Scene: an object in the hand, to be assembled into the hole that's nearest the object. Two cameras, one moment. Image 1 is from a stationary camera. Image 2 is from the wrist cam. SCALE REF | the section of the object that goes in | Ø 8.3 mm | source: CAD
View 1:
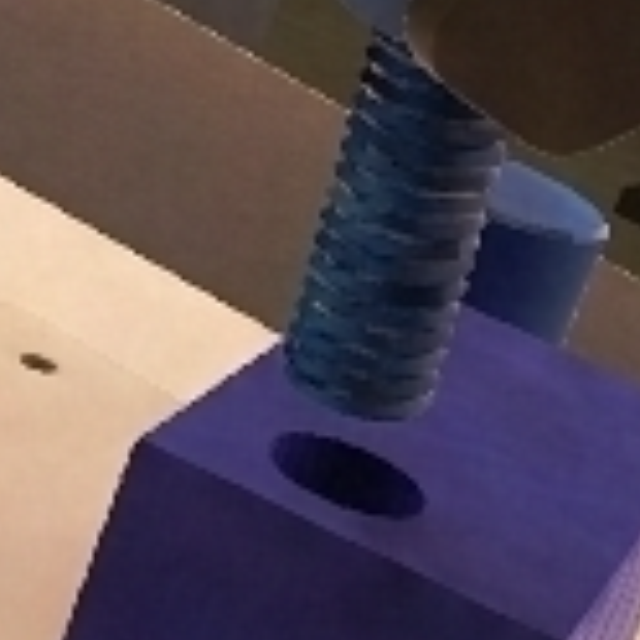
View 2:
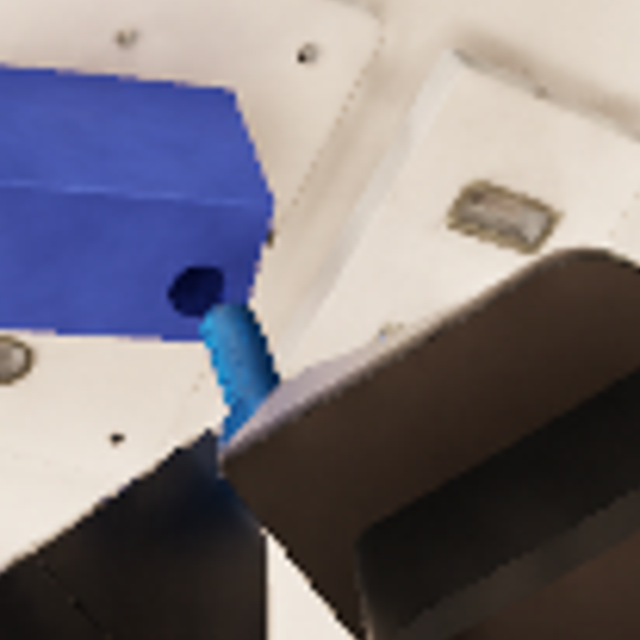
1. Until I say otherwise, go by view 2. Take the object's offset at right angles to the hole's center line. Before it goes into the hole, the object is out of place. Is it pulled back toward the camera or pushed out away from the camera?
Pushed out

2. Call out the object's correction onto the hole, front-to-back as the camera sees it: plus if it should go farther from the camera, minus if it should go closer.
-1.9 mm

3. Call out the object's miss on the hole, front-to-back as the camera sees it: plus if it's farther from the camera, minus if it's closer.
+1.9 mm

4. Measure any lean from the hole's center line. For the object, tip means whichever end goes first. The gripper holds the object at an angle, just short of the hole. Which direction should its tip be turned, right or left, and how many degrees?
Right, 3 degrees

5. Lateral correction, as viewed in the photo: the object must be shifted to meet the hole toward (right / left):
Left

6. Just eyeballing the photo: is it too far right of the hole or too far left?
It's too far right.

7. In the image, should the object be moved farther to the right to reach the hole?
No

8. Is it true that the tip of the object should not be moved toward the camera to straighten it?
Yes

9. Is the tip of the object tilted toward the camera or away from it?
toward

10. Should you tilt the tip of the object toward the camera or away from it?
away
